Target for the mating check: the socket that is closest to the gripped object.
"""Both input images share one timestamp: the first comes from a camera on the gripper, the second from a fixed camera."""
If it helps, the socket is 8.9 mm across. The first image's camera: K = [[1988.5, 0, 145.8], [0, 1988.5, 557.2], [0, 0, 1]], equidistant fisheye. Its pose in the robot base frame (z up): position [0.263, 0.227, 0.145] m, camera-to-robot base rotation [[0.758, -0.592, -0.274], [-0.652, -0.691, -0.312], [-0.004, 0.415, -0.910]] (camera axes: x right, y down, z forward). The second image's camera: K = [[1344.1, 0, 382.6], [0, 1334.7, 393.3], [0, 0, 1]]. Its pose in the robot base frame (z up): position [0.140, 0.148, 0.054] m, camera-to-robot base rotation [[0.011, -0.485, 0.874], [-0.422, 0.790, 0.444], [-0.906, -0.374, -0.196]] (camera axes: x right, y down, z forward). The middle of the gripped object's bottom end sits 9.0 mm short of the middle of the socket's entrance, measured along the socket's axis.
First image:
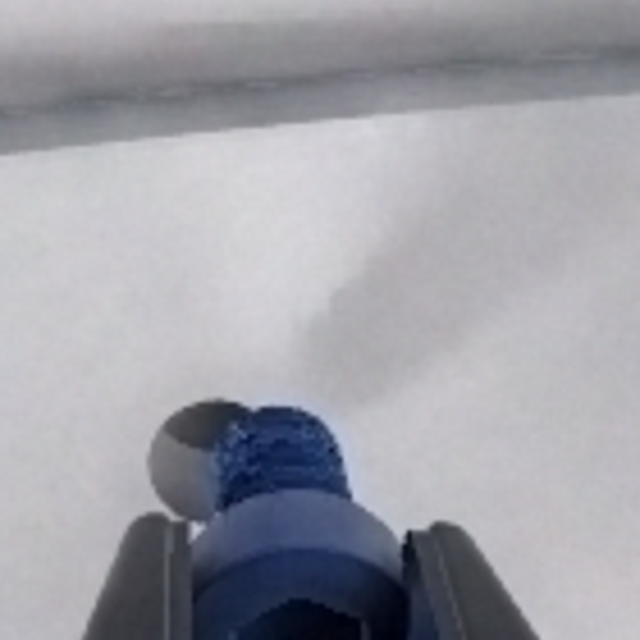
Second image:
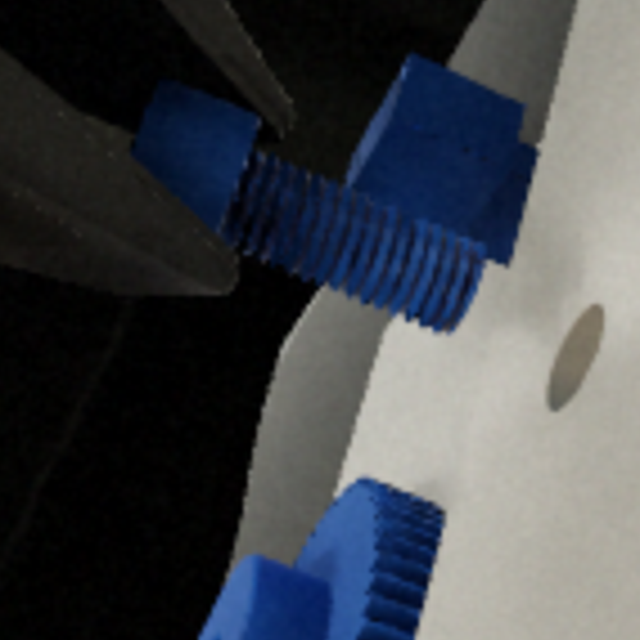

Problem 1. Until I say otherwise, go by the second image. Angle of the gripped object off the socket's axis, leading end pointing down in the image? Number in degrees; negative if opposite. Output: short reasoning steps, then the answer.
Leading end at (464, 291)
20 mm back along its center line: (231, 196)
If it were straight, that would be at (233, 191)
The difference has a component of 5.8 px down in the image
At about 12.89 px/mm, that's 5.8 / 12.89 = 0.4 mm
Its back end leans asin(0.4 / 20) = 1° that way, so its leading end points up in the image
So: -1
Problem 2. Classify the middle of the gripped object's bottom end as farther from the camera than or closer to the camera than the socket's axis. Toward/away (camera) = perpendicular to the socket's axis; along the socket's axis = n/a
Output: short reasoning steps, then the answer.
The second image: leading end at (464, 291), socket at (573, 356)
The first image: leading end at (275, 464), socket at (216, 464)
Let g be the gap along the axis, d the offset away from the second image's camera, and s the offset downward in the second image
s ≈ -1.4 mm
In the second image it looks 10.1 mm out along the axis: 0.95 g + 0.31 d = 10.1
In the first image it looks 0.3 mm out along the axis: 0.37 g - 0.78 d - 0.5 s = 0.3
Solving: g = 9.1 mm, d = 4.8 mm
So: Farther
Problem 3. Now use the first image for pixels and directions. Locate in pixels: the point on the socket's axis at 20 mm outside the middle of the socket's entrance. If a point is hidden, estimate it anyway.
(225, 592)
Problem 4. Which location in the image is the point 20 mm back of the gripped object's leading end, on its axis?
(290, 598)
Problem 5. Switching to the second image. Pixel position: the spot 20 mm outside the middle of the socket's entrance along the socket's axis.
(340, 256)
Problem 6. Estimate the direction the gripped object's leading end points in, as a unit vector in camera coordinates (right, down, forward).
[0.92, 0.35, 0.19]
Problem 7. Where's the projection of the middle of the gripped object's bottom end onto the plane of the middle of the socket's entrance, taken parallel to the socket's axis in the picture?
(563, 333)
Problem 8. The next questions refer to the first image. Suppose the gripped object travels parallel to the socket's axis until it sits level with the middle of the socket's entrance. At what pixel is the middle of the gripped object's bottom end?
(268, 414)
